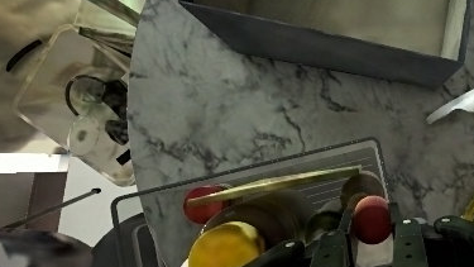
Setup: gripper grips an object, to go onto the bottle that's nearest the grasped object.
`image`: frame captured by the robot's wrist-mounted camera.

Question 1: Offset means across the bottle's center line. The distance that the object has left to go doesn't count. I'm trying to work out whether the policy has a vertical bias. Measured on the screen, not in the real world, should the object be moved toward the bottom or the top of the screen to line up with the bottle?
Bottom

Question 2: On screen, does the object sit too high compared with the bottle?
Yes

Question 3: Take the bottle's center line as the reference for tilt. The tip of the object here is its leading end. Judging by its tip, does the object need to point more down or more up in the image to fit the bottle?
down

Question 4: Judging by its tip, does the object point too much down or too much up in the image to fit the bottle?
up

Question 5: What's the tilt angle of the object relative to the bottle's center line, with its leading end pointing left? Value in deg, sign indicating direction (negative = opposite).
1
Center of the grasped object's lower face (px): (372, 213)
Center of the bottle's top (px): (360, 210)
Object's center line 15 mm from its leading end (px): (373, 222)
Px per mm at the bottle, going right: 1.3
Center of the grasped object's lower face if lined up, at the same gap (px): (358, 218)
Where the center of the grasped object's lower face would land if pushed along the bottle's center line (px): (372, 206)
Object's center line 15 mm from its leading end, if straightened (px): (373, 218)
